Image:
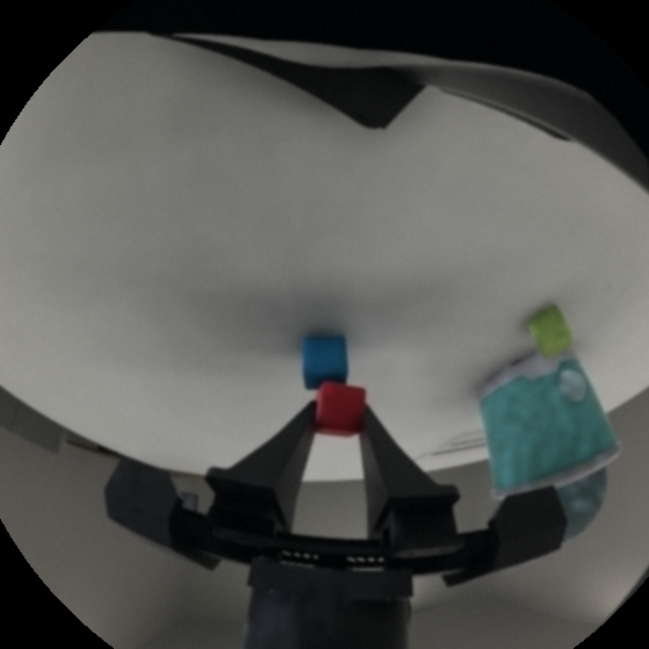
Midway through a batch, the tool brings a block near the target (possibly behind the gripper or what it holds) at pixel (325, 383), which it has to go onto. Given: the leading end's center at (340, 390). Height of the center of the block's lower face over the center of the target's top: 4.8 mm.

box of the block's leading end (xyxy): [315, 379, 367, 398]
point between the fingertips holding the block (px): (343, 406)
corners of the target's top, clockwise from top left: (302, 374), (348, 373), (345, 390), (305, 391)
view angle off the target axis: 65.4°
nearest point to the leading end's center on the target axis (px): (325, 390)
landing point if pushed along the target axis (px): (339, 382)
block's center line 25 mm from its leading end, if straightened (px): (342, 431)
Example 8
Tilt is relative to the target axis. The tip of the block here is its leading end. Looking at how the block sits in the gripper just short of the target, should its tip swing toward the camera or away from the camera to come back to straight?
Its tip should swing 5.2° away from the camera.
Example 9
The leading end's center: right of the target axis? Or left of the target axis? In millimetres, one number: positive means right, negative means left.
8
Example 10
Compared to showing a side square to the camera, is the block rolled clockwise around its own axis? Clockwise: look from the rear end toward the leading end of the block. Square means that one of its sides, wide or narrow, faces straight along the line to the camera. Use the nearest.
yes
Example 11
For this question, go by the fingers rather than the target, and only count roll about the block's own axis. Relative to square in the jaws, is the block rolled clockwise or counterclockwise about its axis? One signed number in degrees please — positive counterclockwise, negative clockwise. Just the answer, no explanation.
-14.9
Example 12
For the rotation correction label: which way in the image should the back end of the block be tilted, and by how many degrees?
Right, 7.3°
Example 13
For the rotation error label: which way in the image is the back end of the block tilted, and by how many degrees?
Left, 7.3°
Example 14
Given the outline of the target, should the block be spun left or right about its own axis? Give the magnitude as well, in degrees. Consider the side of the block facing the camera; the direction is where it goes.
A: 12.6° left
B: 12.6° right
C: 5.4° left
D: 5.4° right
A
